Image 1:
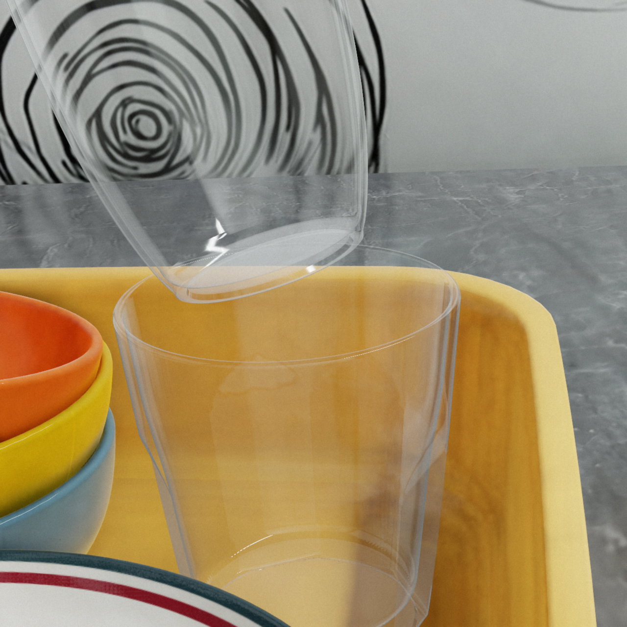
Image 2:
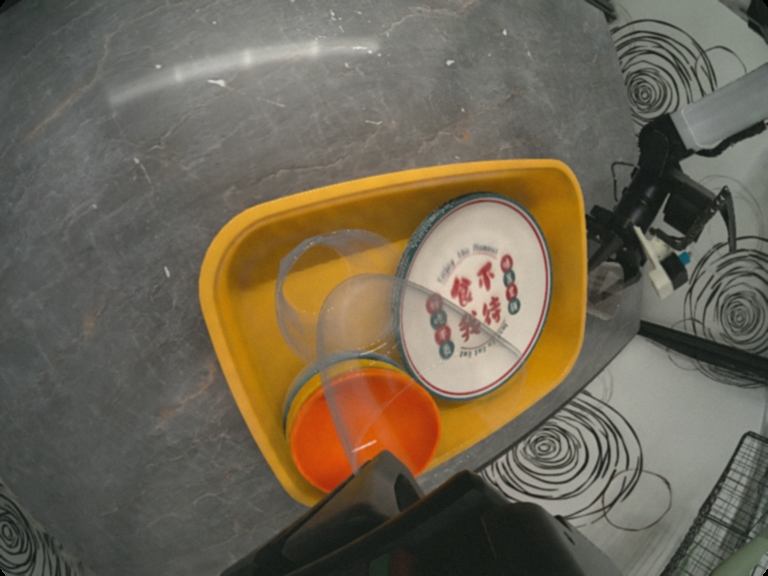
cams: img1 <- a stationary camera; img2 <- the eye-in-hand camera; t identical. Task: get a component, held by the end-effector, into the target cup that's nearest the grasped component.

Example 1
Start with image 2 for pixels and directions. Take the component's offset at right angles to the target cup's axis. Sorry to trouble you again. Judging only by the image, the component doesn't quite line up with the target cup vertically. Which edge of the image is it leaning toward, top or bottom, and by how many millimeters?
Bottom, 2.6 mm
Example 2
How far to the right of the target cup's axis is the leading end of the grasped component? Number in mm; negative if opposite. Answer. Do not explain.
2.6
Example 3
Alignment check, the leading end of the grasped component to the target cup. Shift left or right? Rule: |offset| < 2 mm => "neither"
left
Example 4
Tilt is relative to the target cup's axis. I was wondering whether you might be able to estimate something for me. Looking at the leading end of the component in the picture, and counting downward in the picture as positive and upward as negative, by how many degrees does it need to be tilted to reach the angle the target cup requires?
+15°
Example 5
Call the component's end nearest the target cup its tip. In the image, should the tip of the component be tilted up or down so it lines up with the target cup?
down
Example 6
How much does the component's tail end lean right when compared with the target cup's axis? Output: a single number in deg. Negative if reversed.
1
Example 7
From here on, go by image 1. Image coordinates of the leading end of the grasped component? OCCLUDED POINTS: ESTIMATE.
(269,265)
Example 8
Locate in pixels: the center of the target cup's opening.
(286,296)
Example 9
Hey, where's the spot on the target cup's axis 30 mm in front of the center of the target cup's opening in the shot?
(277,175)
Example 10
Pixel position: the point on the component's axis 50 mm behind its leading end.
(201,62)
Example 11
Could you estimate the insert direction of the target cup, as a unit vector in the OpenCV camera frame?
[0.06, 0.93, 0.36]
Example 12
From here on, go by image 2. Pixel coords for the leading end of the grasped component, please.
(361,313)
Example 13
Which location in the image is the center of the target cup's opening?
(351,305)
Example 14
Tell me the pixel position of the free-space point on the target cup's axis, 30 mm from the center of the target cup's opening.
(372,320)
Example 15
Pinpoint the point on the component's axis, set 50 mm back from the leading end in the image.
(405,372)
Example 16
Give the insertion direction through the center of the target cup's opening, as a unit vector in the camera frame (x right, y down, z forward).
[-0.43, -0.19, 0.88]
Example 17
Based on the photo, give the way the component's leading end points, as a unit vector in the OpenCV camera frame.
[-0.42, -0.44, 0.80]
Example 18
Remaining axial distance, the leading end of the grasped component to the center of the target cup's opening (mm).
8.6 mm
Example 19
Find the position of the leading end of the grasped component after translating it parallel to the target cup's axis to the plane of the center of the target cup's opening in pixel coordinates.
(355,309)
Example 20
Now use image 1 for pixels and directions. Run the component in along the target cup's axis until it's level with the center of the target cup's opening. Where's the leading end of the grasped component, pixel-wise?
(272,299)
